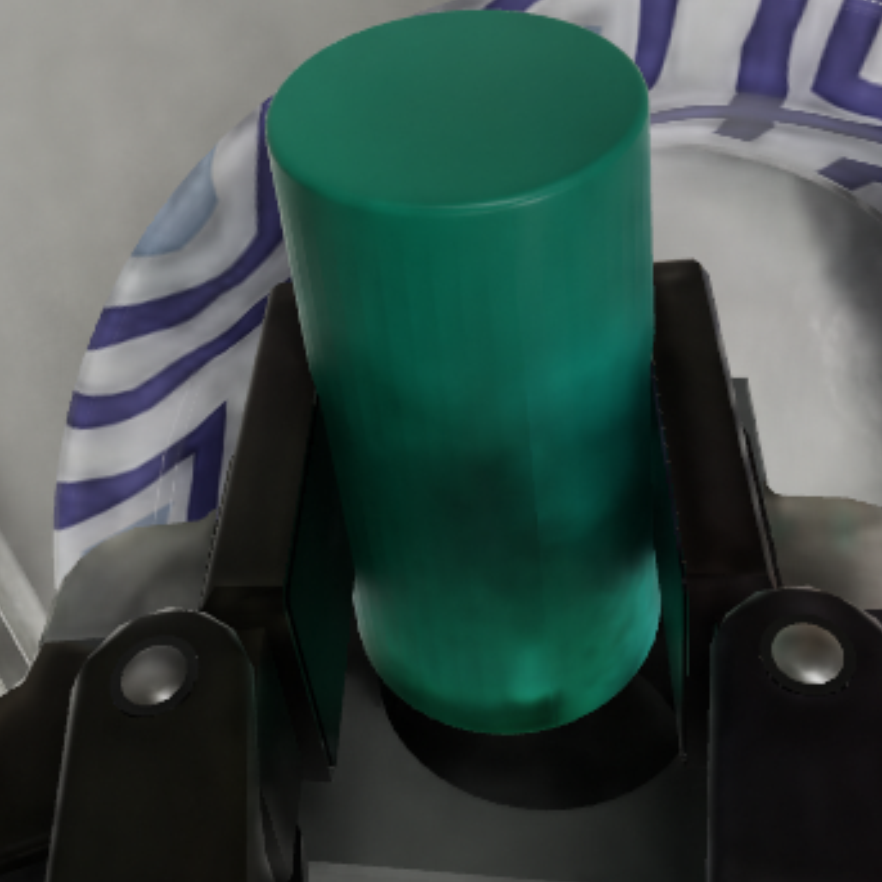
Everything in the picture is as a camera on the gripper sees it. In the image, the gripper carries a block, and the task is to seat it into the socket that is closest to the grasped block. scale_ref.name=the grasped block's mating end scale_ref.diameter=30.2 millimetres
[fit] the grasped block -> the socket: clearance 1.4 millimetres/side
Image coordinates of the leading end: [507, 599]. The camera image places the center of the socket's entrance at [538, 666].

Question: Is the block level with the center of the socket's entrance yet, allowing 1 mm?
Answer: no
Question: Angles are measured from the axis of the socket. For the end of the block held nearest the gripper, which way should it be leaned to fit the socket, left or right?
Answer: right
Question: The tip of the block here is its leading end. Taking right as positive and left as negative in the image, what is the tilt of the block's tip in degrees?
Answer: 4°
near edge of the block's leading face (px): [504, 739]
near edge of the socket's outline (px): [537, 811]
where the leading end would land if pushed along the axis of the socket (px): [506, 669]
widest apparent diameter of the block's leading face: 303 px
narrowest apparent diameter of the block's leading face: 252 px
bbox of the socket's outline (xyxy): [378, 550, 699, 810]
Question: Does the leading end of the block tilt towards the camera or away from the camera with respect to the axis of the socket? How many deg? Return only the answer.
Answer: away, 6 deg
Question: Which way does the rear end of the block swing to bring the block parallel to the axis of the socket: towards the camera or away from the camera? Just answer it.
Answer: away
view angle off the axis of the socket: 42 deg
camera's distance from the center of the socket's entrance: 15.4 cm
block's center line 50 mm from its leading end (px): [469, 189]
